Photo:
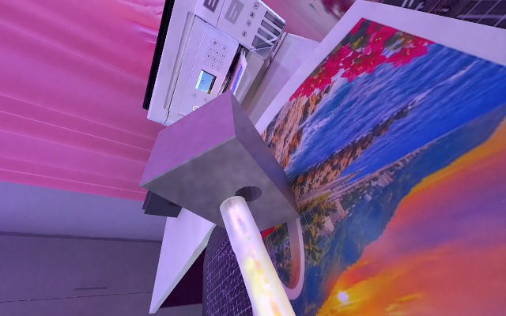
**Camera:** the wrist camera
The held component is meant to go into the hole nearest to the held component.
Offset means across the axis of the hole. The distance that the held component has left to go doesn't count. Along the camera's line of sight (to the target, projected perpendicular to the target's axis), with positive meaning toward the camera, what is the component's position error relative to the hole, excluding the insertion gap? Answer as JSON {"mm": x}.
{"mm": -3}

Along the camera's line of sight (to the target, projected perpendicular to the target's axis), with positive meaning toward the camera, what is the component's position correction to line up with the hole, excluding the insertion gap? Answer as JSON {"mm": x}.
{"mm": 3}

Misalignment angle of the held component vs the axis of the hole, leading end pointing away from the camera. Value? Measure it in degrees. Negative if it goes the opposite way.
2

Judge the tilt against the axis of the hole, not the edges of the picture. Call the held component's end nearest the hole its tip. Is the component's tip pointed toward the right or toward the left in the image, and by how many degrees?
Toward the left, 15°

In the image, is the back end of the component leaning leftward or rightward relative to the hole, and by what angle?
Rightward, 15°

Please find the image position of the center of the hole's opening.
[248, 194]

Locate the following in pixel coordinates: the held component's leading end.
[231, 202]

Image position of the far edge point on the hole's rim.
[248, 201]

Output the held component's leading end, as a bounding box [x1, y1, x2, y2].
[219, 194, 244, 210]

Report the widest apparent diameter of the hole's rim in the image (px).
28 px

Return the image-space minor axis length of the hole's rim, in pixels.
15 px

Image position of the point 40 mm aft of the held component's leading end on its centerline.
[264, 288]

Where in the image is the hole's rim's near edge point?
[248, 186]

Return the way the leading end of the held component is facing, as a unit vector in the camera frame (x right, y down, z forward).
[-0.39, -0.64, 0.67]

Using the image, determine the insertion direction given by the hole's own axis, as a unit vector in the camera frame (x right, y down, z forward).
[-0.14, -0.71, 0.69]

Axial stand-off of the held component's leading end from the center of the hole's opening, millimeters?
2 mm

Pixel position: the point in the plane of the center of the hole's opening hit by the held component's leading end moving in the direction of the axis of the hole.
[231, 199]
